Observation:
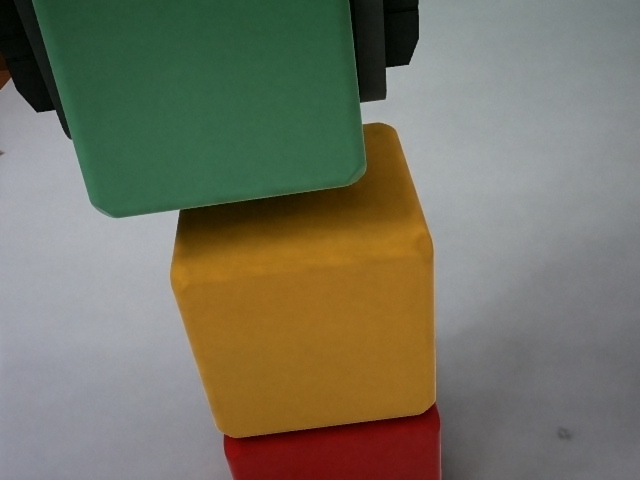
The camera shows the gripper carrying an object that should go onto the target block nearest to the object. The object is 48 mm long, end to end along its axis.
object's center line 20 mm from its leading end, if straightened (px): x=218, y=69
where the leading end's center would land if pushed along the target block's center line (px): x=242, y=183
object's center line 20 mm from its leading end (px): x=219, y=62
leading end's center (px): x=238, y=162
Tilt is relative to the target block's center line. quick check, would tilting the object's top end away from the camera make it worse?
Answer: yes
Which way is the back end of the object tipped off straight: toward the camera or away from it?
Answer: The back end is tipped away from the camera.
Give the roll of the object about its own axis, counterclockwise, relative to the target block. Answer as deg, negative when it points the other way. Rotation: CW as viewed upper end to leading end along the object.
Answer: 1
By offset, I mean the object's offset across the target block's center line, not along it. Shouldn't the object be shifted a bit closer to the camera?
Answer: Yes
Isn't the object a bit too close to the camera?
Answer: No
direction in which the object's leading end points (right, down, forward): [0.13, 0.90, 0.42]
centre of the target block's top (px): x=294, y=186
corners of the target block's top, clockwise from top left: x=188, y=143, x=392, y=116, x=433, y=241, x=166, y=276
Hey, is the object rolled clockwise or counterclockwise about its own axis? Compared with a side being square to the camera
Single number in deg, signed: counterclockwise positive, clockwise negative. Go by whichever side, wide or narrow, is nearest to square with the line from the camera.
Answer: -6
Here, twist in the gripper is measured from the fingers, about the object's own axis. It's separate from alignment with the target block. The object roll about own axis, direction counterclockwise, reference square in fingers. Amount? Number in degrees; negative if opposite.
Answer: -1
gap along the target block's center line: 5.1 mm
